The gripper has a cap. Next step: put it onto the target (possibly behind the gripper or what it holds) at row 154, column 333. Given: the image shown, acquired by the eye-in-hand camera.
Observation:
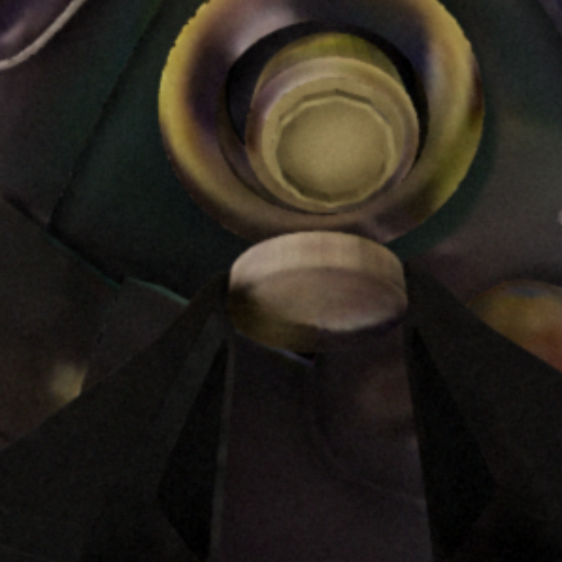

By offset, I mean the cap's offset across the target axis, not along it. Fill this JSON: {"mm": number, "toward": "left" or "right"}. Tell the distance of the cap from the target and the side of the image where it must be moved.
{"mm": 6, "toward": "right"}
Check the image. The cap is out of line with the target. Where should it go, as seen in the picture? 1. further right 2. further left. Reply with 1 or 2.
1
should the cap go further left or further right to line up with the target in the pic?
further right
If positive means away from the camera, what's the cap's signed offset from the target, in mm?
+14 mm
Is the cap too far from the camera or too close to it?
Too far from the camera, by 14 mm.
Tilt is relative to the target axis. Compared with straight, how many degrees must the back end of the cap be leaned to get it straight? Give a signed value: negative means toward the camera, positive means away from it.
-15.3°
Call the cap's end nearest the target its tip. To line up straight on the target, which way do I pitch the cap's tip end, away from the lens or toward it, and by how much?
Away from the lens, 15.3°
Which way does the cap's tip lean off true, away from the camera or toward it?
Toward
